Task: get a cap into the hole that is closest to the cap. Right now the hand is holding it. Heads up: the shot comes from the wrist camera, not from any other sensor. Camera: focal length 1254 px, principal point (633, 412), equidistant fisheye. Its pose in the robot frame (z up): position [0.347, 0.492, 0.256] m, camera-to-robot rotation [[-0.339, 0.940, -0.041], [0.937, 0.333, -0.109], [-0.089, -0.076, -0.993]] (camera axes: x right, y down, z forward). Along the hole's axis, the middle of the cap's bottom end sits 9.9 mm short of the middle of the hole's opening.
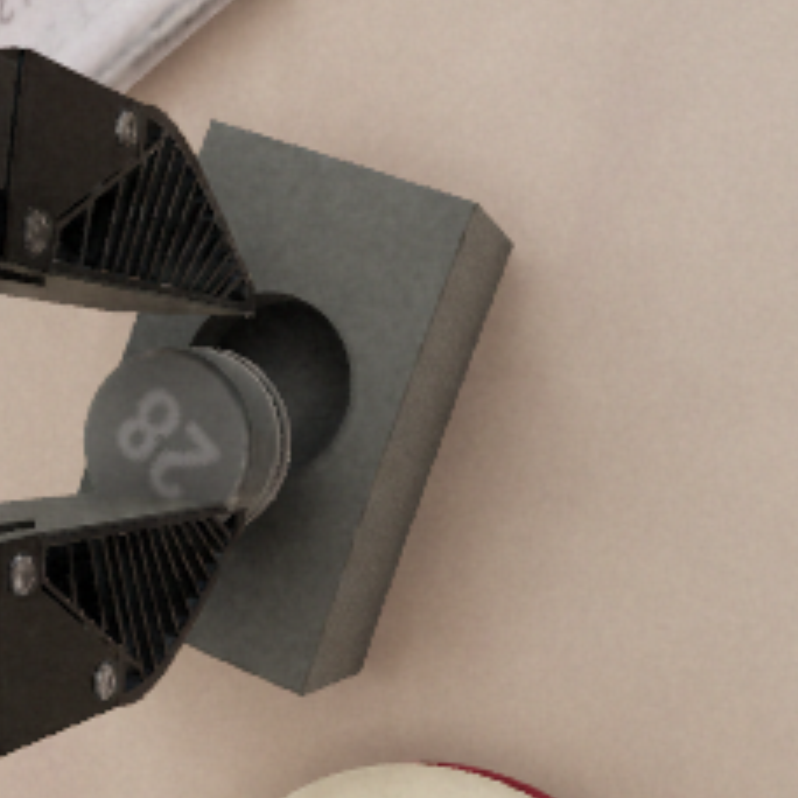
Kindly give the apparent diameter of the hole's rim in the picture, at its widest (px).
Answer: 188 px
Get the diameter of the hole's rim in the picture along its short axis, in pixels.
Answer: 170 px
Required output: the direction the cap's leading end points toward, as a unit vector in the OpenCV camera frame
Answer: [0.07, 0.00, 1.00]
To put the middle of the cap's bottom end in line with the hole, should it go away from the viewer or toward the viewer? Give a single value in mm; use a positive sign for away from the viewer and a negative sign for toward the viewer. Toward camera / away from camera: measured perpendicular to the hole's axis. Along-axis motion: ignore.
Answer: -4.1
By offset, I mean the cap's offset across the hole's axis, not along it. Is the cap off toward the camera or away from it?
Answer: away
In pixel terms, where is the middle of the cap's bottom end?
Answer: (206, 441)
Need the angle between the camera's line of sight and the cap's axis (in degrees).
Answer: 24°
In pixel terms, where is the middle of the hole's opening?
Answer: (262, 384)
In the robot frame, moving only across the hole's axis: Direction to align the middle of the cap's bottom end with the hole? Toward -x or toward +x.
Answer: -x
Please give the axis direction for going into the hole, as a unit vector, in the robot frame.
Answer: [0.00, 0.00, -1.00]
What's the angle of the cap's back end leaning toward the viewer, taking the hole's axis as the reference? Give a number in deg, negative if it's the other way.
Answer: 2
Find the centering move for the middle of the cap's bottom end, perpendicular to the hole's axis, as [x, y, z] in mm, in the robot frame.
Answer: [-11.7, 2.2, 0.0]
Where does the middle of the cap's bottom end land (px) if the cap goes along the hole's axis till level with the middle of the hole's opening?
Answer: (229, 444)
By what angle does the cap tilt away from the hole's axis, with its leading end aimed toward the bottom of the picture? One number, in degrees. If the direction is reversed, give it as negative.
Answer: -4
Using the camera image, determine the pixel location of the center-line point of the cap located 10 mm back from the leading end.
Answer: (181, 442)
